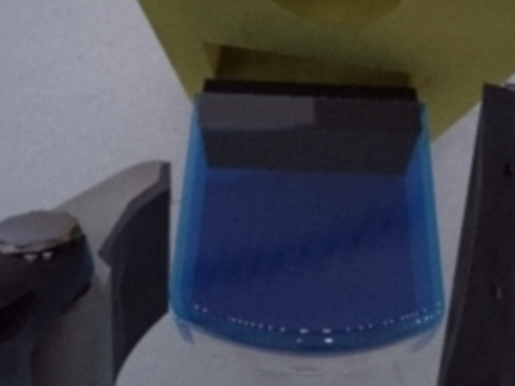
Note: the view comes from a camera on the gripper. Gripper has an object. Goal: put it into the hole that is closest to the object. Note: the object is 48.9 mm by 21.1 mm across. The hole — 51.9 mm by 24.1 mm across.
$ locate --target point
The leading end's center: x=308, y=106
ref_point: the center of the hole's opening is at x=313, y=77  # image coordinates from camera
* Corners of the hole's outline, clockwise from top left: x=201, y=41, x=432, y=77, x=407, y=108, x=213, y=77
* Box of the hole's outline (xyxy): [201, 41, 432, 108]
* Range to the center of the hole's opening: 13.0 cm
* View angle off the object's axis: 49.6°
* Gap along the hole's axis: 8.3 mm
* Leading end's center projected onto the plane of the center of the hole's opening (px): x=314, y=73
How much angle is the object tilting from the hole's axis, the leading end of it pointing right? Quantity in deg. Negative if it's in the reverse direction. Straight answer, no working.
-5.9
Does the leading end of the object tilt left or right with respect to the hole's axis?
Left
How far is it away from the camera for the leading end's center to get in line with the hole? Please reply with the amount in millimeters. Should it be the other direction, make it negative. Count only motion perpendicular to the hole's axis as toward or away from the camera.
+3.2
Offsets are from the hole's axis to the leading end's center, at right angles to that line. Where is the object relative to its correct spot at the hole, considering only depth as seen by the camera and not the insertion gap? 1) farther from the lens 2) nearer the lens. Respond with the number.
2
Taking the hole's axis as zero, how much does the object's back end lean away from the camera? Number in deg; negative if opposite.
-23.7
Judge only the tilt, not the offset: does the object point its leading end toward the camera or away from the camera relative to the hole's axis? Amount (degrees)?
23.7° away
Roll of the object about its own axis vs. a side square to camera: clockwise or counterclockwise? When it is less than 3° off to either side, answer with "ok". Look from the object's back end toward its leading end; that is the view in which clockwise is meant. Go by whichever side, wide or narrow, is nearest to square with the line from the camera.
ok
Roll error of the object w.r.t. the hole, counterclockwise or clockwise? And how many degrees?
2.1° counterclockwise
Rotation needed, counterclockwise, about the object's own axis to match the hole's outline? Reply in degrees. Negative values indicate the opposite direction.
-2.1
